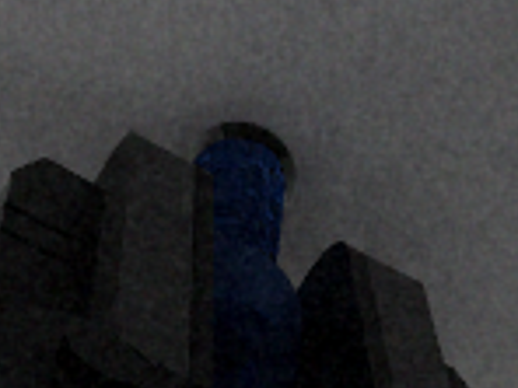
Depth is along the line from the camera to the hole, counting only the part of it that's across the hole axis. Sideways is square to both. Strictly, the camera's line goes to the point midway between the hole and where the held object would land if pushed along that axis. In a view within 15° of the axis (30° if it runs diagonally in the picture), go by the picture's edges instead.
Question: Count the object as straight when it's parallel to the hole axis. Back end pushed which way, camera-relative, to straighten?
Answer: Toward the camera.
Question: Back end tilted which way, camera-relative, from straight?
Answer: Away from the camera.
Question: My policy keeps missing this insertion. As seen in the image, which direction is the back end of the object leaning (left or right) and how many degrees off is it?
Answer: Right, 7 degrees
